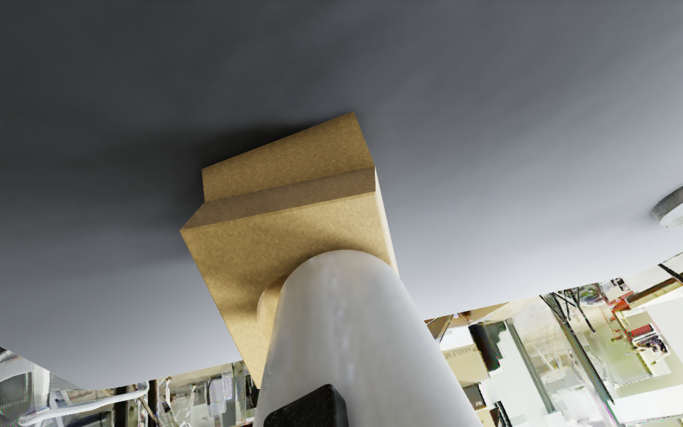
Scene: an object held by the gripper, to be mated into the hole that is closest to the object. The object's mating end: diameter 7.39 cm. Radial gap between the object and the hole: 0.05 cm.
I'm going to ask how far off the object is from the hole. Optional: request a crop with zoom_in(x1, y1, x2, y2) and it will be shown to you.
zoom_in(190, 87, 530, 427)
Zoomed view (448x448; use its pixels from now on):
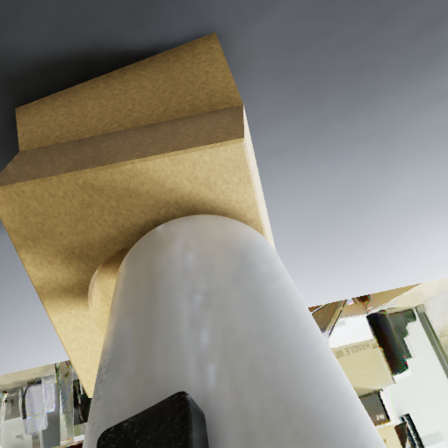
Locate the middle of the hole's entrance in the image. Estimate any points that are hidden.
(167, 306)
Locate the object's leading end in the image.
(200, 287)
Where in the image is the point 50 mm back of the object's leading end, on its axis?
(214, 373)
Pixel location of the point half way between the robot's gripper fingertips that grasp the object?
(164, 436)
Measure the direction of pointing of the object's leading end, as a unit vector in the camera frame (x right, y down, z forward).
[-0.09, -0.36, 0.93]
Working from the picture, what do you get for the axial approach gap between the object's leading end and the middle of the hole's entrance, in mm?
9.1 mm
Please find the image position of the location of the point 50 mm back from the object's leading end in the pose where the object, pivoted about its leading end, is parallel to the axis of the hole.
(190, 384)
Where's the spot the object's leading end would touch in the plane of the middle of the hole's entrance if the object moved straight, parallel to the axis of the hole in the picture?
(201, 274)
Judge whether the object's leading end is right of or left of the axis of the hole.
Right
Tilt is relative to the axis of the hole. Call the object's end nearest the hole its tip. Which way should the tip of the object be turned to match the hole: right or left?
Right
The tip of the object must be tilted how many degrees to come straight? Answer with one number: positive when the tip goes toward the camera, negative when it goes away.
+7°
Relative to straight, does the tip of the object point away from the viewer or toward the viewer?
away
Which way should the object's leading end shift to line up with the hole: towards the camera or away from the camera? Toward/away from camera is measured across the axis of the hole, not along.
Away
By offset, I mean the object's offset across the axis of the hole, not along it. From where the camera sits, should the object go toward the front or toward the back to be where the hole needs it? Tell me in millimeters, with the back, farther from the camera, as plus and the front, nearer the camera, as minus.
+21.6 mm
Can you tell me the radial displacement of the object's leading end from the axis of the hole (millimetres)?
25.3 mm
